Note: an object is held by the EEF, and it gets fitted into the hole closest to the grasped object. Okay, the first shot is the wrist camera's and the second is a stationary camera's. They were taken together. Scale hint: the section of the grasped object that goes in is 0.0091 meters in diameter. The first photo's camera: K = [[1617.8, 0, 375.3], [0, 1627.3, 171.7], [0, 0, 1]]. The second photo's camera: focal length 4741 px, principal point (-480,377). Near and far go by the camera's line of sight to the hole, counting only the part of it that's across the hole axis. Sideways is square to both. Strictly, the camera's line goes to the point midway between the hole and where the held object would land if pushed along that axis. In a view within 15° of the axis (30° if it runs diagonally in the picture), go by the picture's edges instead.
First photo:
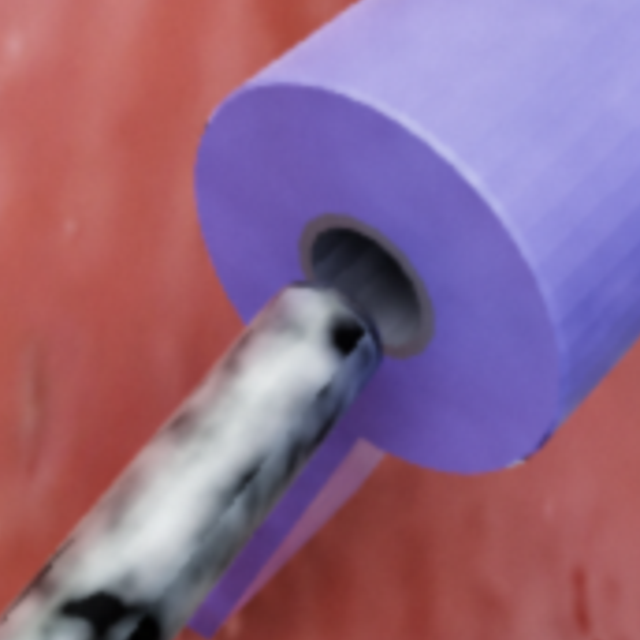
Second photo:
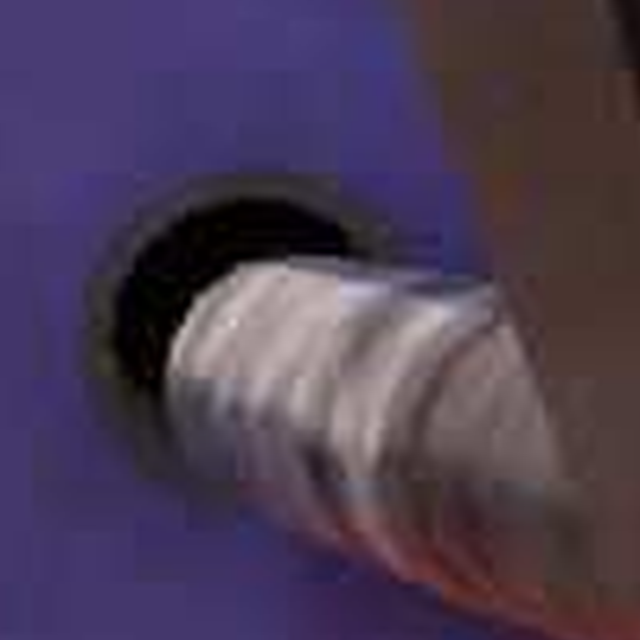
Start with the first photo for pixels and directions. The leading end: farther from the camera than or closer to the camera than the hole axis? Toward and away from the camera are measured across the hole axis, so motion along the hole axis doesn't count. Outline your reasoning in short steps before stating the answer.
Leading end at (336,320), hole at (364,287)
Gap along the axis ≈ 2.8 mm
Pushed straight in, it lands at (359,299)
Its miss has a component of 11.8 px farther from the camera
Scale that way ≈ 7.73 px/mm
Offset = 11.8 / 7.73 = 1.5 mm
Answer: Farther
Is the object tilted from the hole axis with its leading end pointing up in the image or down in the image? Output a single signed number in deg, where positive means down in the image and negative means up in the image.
-7
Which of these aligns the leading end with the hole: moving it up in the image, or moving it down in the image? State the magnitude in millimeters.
Up, 0.4 mm
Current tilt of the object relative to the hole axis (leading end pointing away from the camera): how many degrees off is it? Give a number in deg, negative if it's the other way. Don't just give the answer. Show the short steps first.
If it were straight, the object would be seen about 57° from end-on
It's seen about 56° from end-on
Its back end leans 57 - 56 = 1° closer to the camera, so its leading end points farther from the camera
Answer: 1
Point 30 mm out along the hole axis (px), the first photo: (68,554)
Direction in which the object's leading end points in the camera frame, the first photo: [0.51, -0.59, 0.62]
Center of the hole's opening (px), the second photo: (253,340)
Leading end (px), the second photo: (288,382)
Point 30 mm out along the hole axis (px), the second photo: (321,457)
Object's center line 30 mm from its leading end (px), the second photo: (479,437)
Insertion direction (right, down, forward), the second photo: [0.09, -0.12, 0.99]
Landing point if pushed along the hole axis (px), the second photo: (282,372)
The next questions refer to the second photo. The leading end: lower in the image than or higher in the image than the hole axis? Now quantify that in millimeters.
Lower, 1.2 mm
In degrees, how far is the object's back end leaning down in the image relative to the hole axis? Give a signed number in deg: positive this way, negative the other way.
-4
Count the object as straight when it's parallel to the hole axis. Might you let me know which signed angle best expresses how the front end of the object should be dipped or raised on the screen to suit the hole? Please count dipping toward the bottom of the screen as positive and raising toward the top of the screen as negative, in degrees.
-4°
